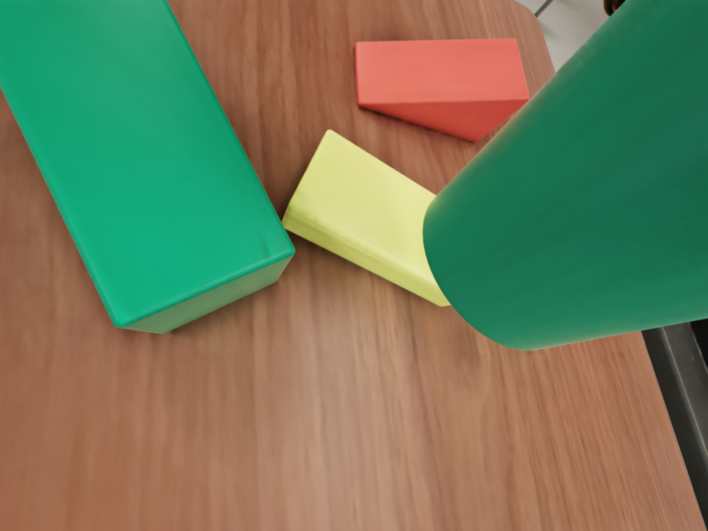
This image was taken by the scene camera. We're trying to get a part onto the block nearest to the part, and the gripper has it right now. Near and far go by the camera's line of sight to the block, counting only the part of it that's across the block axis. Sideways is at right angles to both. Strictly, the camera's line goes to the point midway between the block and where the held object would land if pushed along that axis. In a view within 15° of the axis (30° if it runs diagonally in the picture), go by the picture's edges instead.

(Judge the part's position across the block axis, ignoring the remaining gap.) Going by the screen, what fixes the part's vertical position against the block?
Bring it higher

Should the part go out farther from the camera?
Yes

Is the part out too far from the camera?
No

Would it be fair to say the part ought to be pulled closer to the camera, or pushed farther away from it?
pushed

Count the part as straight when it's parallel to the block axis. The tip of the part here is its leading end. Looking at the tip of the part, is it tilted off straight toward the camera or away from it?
Toward

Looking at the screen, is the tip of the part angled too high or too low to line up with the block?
Too low

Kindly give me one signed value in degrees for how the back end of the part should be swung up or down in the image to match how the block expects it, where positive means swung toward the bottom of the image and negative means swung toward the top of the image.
+9°
